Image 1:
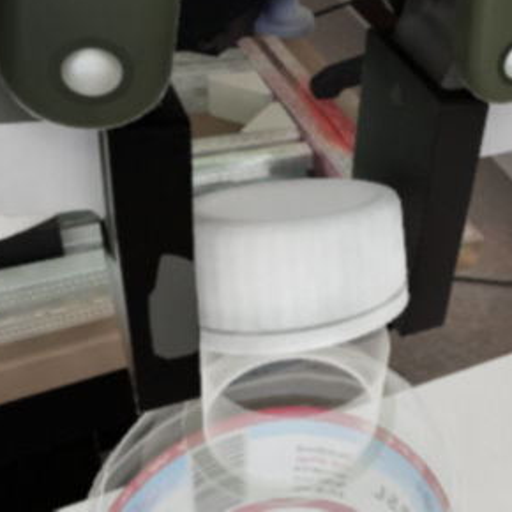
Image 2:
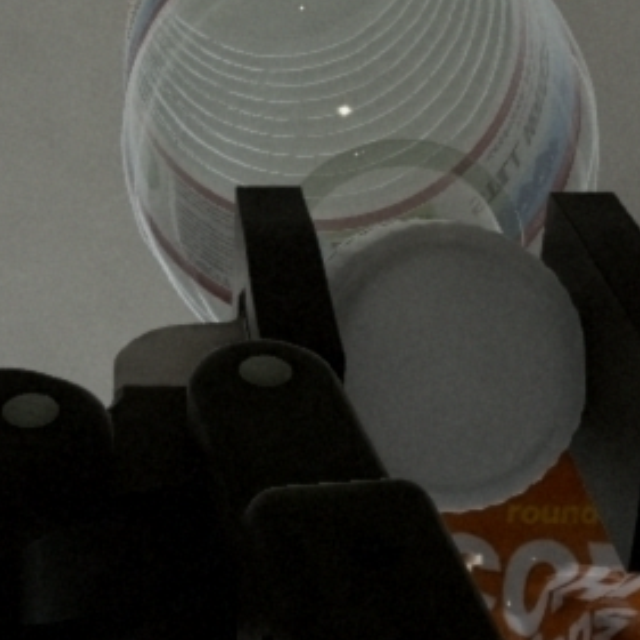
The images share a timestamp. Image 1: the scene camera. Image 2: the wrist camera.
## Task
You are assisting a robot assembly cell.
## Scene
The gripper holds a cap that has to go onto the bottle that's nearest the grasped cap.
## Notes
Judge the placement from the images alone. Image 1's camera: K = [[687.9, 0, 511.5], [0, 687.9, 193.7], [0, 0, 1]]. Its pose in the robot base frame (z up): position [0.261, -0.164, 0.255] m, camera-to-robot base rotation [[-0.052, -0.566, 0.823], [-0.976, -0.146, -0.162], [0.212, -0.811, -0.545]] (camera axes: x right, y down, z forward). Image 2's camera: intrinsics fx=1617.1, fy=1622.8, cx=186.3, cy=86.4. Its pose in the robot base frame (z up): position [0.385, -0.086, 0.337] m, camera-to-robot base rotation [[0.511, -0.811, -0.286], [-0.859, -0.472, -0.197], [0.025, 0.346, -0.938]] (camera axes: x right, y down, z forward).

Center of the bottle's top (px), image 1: (294, 405)
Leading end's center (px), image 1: (298, 305)
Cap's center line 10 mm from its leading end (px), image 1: (290, 231)
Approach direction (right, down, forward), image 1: [-0.21, 0.81, 0.54]
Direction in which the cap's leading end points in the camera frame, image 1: [0.03, 0.97, 0.23]
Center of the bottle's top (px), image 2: (398, 261)
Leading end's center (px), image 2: (422, 354)
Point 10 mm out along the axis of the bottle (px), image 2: (411, 302)
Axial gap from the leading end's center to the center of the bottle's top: 20.7 mm
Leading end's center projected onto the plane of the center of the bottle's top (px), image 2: (393, 264)
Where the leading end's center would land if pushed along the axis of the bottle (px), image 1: (291, 408)
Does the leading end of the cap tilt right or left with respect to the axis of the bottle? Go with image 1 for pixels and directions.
Right
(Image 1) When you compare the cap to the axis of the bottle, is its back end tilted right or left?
Left
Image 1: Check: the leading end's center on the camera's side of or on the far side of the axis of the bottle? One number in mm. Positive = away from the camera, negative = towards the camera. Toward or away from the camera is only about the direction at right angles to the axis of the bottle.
-0.5
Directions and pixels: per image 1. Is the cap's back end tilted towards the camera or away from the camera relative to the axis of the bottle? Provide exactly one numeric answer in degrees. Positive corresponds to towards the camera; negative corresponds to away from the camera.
-23
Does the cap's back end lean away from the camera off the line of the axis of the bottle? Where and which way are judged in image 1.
Yes
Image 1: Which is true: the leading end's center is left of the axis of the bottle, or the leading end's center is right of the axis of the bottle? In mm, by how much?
Left, 0.3 mm
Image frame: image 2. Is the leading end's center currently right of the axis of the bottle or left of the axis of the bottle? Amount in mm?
Left, 0.6 mm
